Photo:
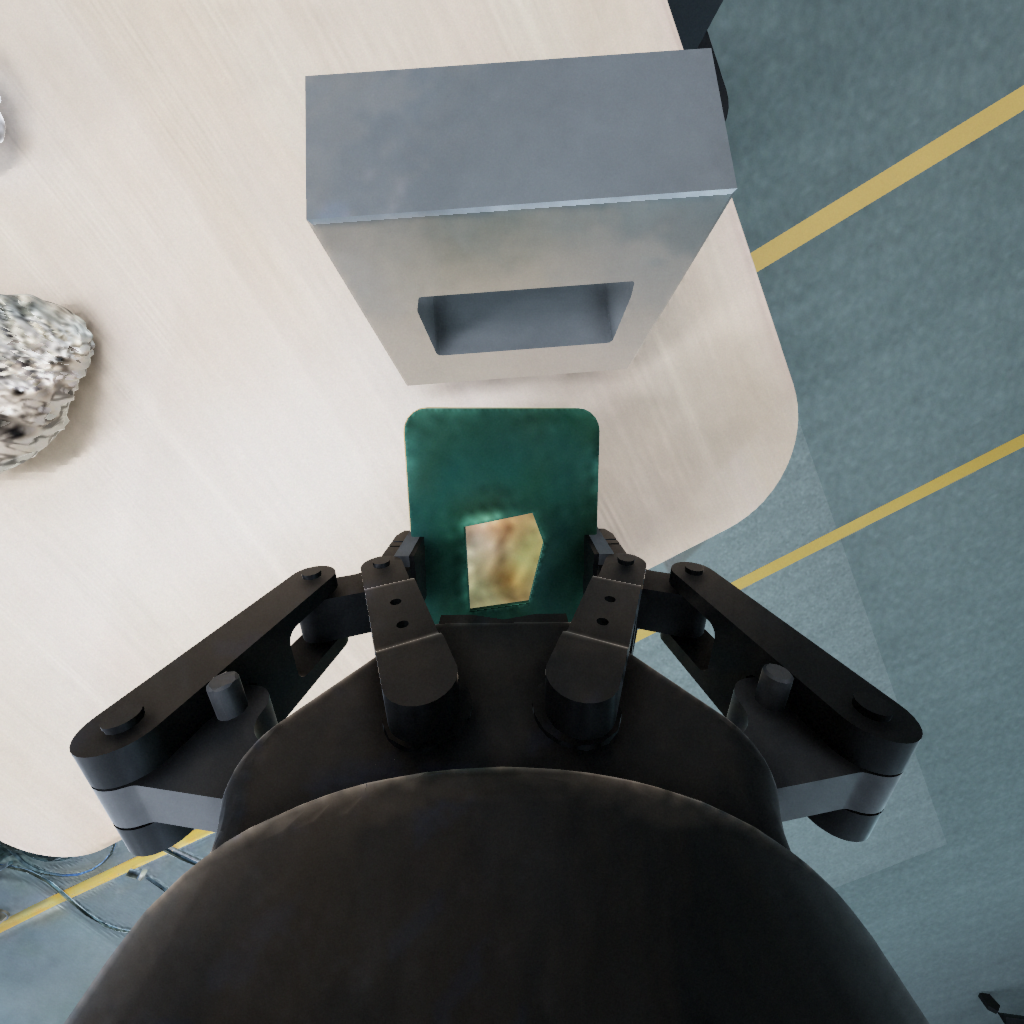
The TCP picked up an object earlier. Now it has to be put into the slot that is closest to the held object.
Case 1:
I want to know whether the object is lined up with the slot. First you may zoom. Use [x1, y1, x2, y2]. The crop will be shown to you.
[170, 180, 750, 760]
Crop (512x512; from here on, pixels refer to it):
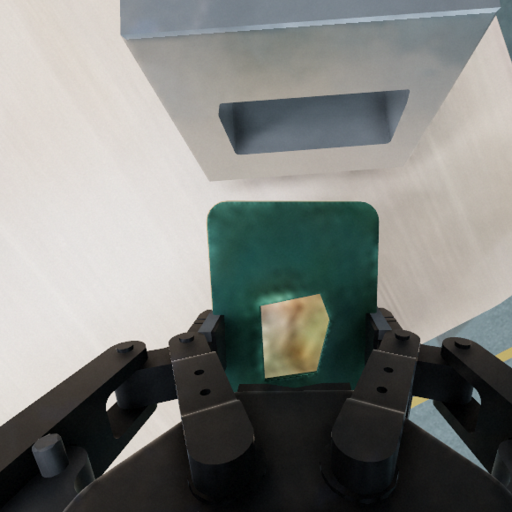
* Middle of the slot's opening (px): (313, 126)
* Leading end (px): (292, 202)
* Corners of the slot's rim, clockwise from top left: (214, 103), (414, 88), (389, 143), (233, 155)
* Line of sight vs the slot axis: 55 degrees
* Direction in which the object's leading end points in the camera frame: [-0.01, -0.99, -0.15]
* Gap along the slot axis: 32 mm
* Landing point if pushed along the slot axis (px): (287, 136)
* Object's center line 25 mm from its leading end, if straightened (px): (296, 258)
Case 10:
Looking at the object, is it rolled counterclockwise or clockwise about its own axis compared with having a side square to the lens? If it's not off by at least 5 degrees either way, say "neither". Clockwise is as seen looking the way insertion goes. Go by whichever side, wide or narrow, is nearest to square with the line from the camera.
neither
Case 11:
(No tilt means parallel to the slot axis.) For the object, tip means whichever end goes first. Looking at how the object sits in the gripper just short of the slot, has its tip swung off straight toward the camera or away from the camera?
Its tip has swung 16° toward the camera.
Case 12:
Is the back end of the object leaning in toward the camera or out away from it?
away
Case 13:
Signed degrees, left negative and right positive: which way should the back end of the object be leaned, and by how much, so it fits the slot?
+4°
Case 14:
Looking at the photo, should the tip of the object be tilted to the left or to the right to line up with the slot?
To the left.
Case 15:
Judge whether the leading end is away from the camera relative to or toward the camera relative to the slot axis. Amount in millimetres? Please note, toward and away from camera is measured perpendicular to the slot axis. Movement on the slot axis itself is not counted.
5 mm away
